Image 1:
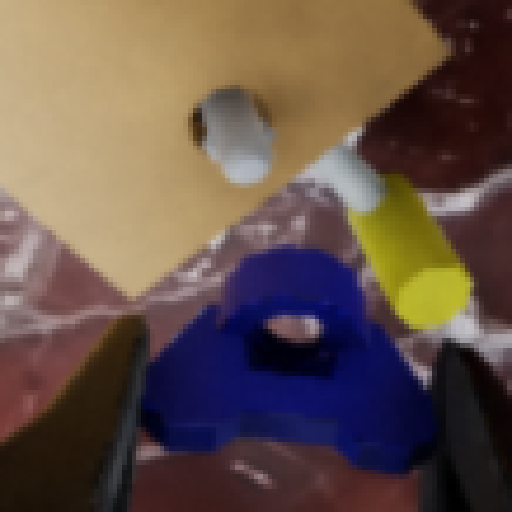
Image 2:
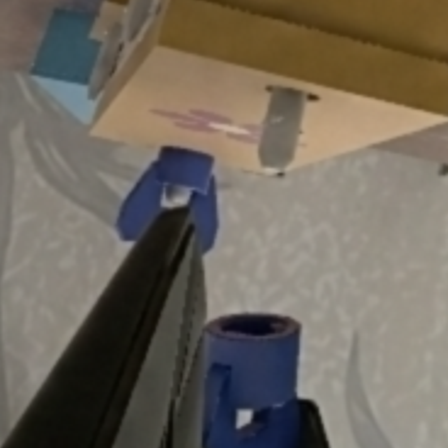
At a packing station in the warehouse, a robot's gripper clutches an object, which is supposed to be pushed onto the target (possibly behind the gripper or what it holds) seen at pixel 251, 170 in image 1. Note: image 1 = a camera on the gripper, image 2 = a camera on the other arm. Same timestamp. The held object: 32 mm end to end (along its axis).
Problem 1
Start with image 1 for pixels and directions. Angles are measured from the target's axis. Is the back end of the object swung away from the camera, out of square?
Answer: No

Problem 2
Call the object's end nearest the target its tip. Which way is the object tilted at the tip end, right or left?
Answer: Right

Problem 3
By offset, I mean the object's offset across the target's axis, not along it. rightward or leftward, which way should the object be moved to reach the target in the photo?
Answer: rightward

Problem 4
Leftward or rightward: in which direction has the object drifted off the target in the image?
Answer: Leftward

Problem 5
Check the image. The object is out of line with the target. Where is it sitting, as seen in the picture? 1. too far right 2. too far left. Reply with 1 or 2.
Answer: 2

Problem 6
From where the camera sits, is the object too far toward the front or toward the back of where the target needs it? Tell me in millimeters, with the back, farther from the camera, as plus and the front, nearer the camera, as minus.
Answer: +3.9 mm

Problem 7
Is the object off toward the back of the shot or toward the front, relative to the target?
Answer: Toward the back
